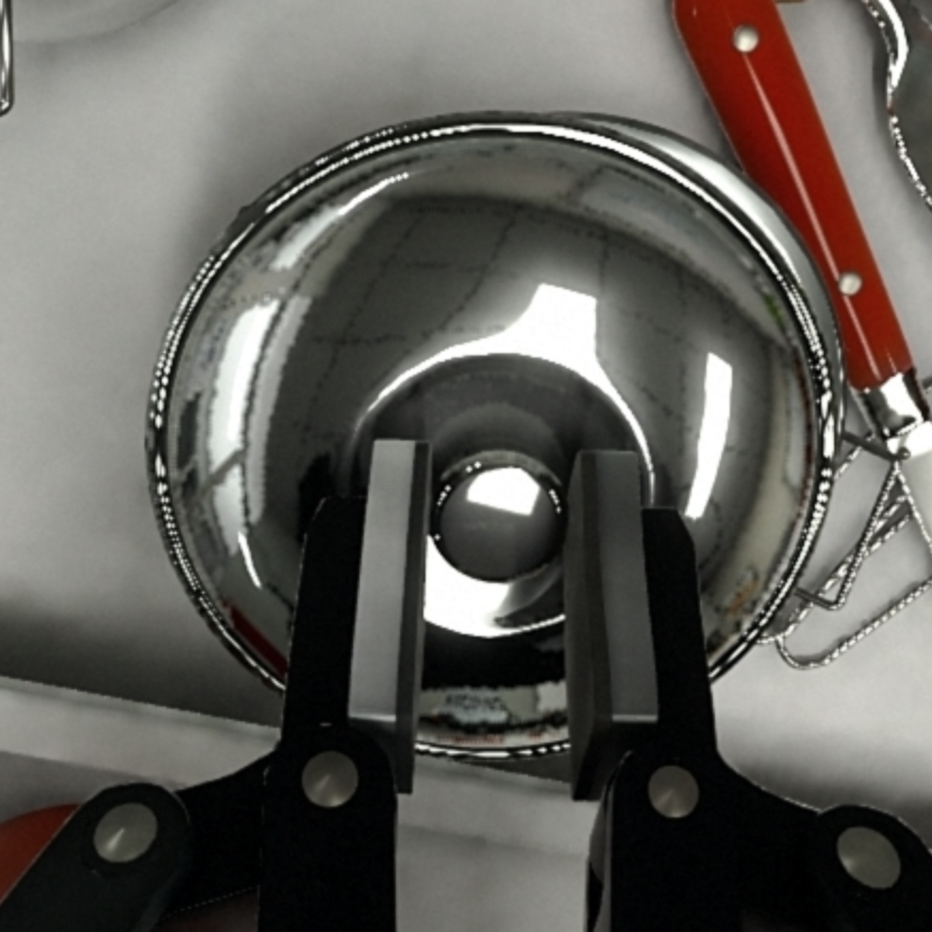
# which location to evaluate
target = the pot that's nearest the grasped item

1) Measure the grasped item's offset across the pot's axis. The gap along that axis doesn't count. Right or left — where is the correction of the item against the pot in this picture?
Right

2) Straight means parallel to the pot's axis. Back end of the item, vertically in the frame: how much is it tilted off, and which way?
9°, down

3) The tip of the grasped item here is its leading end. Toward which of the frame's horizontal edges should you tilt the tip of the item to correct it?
Toward the bottom edge

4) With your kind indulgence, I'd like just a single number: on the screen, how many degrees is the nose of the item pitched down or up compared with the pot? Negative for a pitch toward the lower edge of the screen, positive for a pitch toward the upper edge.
+9°

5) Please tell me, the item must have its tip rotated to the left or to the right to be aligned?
To the left.

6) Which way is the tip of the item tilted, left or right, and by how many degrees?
Right, 2 degrees

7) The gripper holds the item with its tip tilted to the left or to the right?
The tip is tilted to the right.

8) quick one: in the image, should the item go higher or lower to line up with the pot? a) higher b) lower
a

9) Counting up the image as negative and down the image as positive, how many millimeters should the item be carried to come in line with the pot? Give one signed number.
-0.8 mm

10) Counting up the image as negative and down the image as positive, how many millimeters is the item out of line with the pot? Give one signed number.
+0.8 mm
